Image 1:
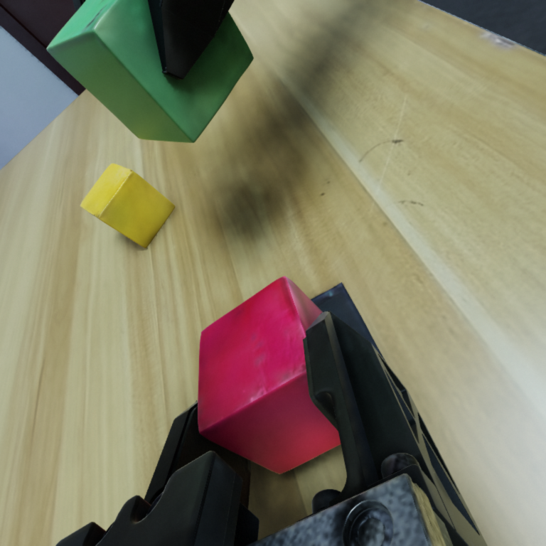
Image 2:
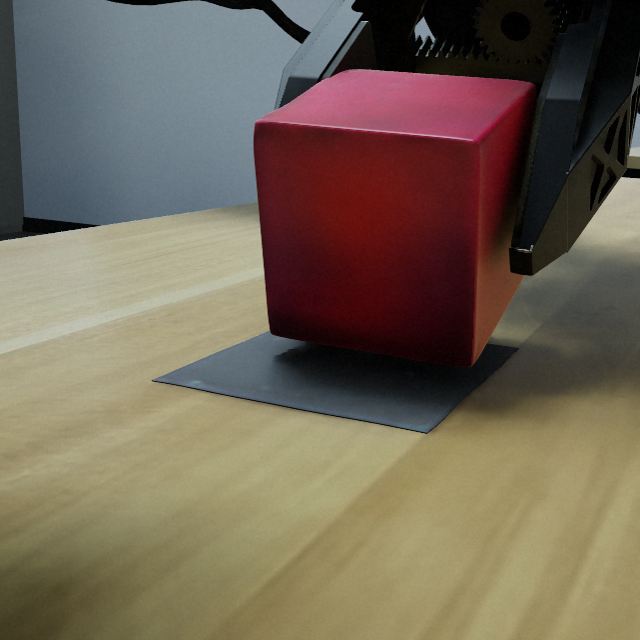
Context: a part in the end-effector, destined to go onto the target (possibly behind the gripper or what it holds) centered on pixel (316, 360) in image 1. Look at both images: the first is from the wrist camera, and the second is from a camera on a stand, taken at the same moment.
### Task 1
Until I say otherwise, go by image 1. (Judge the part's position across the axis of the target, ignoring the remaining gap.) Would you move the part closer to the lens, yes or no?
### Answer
No
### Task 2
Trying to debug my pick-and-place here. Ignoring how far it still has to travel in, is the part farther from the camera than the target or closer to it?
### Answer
Closer
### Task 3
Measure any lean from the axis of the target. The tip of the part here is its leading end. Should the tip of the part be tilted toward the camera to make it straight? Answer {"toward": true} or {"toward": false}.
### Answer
{"toward": false}
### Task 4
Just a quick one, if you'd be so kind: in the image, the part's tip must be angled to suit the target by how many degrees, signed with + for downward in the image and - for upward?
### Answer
-8°
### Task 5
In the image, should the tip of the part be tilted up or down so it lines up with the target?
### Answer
up
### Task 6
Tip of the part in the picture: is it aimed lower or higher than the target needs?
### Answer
lower
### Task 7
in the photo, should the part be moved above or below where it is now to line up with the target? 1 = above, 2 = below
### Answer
1
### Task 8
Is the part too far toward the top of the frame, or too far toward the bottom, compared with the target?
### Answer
Too far toward the bottom
